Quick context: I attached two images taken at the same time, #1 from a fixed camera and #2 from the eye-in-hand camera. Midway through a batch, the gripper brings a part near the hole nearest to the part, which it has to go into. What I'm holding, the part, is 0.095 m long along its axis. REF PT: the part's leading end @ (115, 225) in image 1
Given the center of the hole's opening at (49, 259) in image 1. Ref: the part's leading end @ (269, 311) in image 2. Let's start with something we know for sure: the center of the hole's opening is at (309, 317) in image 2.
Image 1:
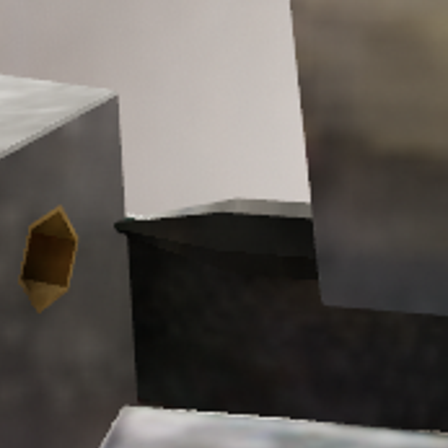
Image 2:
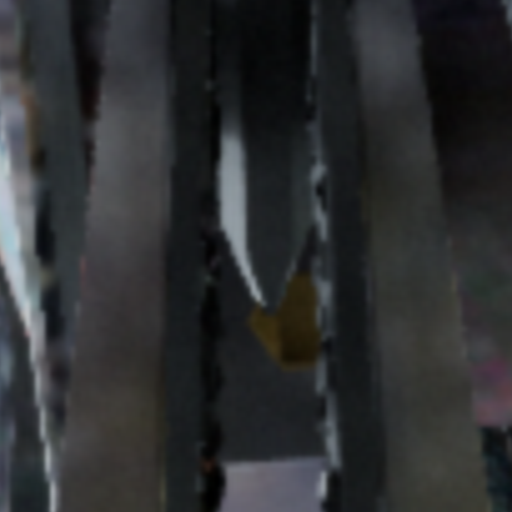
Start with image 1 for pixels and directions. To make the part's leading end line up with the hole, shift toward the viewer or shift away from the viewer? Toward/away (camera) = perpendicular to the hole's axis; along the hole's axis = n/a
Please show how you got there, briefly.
Image 1: leading end at (115, 225), hole at (49, 259)
Image 2: leading end at (269, 311), hole at (309, 317)
Let g be the gap along the axis, d the offset away from image 1's camera, and s the offset downward in image 1
s ≈ -4.8 mm
In image 1 it looks 6.0 mm out along the axis: 0.85 g + 0.53 d + 0.01 s = 6.0
In image 2 it looks -3.5 mm across the axis (right is positive): -0.91 d + 0.41 s = -3.5
Solving: g = 6.1 mm, d = 1.7 mm
Answer: toward

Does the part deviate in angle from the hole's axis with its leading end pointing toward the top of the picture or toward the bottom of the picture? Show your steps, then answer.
Leading end at (115, 225)
10 mm back along its center line: (198, 232)
If it were straight, that would be at (199, 240)
The difference has a component of 8.3 px toward the top of the picture
At about 9.57 px/mm, that's 8.3 / 9.57 = 0.9 mm
Its tail end leans asin(0.9 / 10) = 5° that way, so its leading end points toward the bottom of the picture
Answer: down

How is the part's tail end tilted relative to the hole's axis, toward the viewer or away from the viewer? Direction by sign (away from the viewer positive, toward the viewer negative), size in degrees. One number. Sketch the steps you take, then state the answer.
Leading end at (115, 225)
10 mm back along its center line: (198, 232)
If it were straight, that would be at (199, 240)
The difference has a component of 1.4 px toward the viewer
At about 4.12 px/mm, that's 1.4 / 4.12 = 0.3 mm
Its tail end leans asin(0.3 / 10) = 2° that way, so its leading end points away from the viewer
Answer: -2
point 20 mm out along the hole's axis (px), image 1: (217, 291)
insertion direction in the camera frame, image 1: [-0.94, -0.15, 0.32]
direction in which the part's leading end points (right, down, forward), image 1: [-0.94, -0.06, 0.34]
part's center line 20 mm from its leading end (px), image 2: (266, 181)
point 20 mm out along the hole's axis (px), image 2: (309, 174)
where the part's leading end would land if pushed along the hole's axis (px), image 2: (270, 353)
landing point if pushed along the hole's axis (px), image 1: (66, 216)
